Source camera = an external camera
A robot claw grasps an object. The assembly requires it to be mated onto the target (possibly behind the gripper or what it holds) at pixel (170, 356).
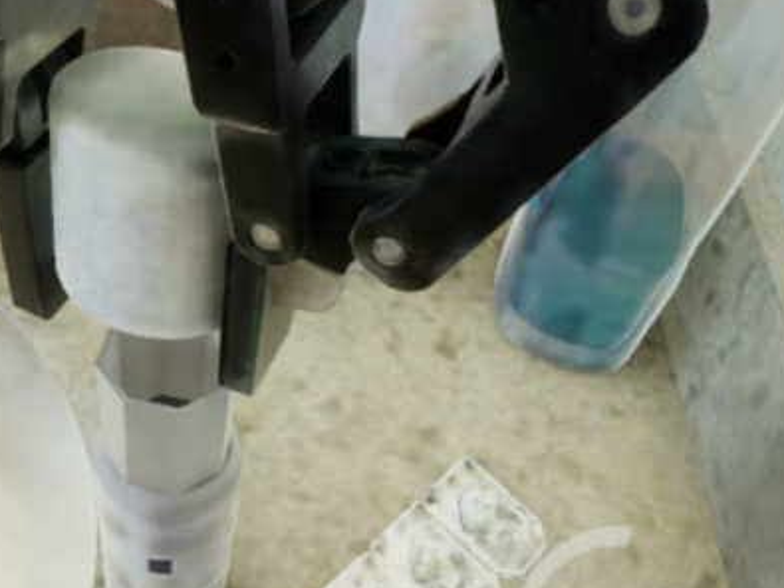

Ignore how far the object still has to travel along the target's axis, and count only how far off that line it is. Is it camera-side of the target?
Yes.
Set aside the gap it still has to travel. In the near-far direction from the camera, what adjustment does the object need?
Move it farther from the camera.
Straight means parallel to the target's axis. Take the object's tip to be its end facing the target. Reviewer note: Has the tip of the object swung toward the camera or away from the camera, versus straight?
The tip has swung 4° toward the camera.
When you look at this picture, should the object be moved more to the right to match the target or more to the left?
right
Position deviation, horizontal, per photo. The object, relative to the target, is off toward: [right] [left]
Left
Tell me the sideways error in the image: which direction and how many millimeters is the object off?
Left, 2 mm
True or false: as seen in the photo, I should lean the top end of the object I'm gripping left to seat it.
True
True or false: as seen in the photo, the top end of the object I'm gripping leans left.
False
